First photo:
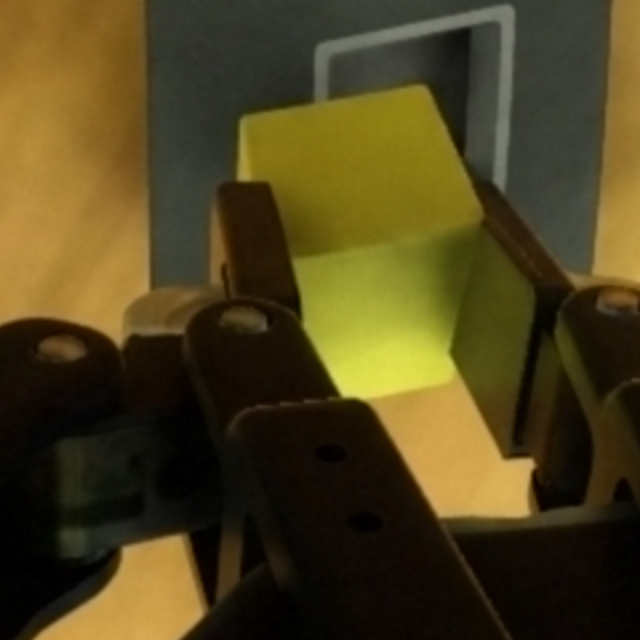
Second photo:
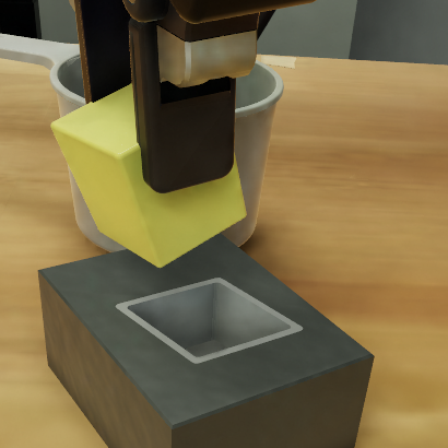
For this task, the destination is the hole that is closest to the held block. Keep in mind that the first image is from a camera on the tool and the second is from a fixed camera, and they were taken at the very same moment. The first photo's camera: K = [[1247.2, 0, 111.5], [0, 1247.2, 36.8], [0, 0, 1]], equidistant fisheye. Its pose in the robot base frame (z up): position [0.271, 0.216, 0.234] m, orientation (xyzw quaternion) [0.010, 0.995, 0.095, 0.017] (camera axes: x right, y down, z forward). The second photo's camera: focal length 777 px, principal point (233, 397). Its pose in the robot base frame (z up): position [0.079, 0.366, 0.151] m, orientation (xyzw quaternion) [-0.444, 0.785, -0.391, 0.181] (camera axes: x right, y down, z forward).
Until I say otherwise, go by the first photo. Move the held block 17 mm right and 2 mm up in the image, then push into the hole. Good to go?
Not yet. Tilt the held block's rear end 20° up in the image, pivoting on its leading end. Then make that move, and guide it straight in.
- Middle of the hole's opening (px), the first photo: (413, 124)
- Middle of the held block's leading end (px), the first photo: (327, 174)
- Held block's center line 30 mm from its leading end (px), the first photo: (358, 309)
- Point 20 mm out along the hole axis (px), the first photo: (439, 157)
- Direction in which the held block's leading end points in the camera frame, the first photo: [0.00, -0.51, 0.86]
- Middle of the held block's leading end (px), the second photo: (171, 224)
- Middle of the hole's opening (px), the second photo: (208, 317)
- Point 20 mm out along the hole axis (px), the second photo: (212, 251)
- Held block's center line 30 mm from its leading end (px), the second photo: (137, 125)
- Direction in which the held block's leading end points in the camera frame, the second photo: [0.21, 0.62, 0.76]
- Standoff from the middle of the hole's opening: 20 mm
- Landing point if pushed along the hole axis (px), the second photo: (170, 289)
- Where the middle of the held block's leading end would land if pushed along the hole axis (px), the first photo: (311, 138)
